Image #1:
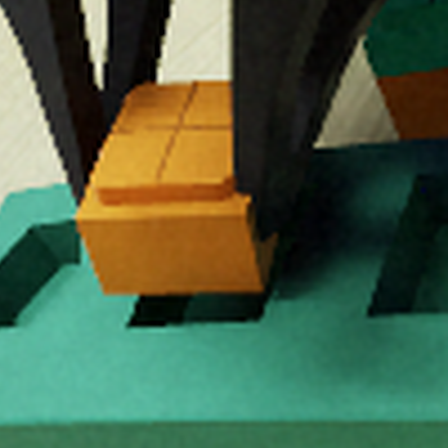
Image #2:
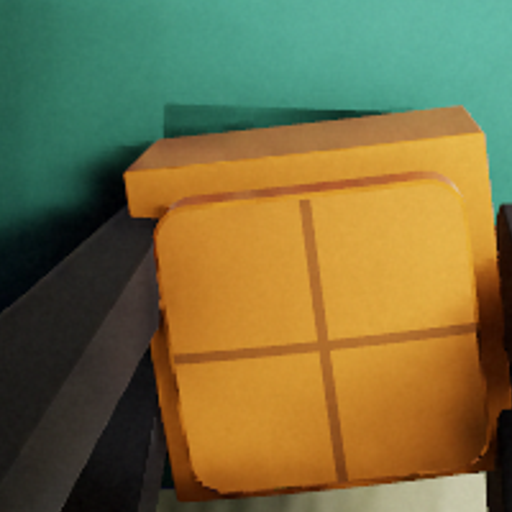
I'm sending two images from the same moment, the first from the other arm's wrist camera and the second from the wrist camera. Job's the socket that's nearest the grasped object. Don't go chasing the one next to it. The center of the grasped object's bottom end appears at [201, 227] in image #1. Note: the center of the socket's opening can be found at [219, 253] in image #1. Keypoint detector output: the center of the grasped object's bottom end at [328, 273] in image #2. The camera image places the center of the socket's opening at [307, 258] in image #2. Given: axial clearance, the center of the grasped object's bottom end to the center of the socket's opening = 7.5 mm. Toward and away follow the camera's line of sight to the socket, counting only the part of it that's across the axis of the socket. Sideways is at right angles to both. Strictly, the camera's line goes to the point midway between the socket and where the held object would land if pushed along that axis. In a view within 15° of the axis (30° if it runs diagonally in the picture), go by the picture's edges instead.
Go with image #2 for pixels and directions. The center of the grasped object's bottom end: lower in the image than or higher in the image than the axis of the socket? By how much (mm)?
0 mm
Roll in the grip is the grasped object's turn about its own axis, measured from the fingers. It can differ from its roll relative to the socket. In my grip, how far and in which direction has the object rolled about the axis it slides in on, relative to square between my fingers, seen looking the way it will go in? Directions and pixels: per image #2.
10° counterclockwise
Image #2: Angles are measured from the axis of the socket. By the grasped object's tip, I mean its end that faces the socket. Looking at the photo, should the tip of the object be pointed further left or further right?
It should be pointed further left.
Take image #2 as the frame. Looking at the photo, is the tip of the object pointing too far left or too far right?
It's pointing too far right.
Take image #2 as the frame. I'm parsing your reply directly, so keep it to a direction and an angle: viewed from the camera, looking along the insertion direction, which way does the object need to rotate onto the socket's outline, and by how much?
clockwise 10°
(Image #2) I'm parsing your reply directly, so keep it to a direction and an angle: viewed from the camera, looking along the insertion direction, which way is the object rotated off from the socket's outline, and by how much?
counterclockwise 10°
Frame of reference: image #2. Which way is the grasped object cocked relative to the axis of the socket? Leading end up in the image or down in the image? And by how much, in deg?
up, 3°
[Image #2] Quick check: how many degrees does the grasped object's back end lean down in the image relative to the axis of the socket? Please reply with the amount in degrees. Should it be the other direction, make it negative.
3
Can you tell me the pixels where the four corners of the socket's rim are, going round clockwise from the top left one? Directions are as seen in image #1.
[186, 196], [318, 182], [260, 321], [124, 328]
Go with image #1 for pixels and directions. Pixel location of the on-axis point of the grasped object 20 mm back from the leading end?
[181, 145]
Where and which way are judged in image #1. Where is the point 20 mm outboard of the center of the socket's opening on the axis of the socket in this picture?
[173, 181]
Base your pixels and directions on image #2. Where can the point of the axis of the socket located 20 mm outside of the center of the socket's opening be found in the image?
[358, 298]
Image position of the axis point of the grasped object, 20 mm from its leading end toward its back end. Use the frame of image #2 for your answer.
[324, 331]
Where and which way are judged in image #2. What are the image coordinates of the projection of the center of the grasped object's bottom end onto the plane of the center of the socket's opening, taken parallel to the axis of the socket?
[310, 259]
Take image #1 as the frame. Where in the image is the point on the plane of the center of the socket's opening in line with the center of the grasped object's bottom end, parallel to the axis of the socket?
[218, 253]
